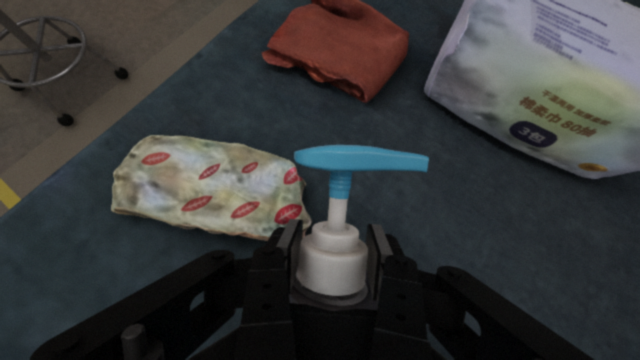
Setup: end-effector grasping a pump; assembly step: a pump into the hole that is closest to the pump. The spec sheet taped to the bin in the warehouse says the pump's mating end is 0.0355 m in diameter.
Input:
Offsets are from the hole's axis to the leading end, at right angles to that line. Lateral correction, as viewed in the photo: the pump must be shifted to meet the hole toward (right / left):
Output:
Left
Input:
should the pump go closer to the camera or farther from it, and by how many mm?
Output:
farther from the camera, 6 mm
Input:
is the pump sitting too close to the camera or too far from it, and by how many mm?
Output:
too close to the camera, 6 mm
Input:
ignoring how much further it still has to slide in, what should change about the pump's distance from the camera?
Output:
make it farther
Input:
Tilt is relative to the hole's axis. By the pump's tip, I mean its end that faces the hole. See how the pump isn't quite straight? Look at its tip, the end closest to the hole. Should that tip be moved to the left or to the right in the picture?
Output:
Left
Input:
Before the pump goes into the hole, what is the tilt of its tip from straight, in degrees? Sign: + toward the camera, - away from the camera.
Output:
+2°
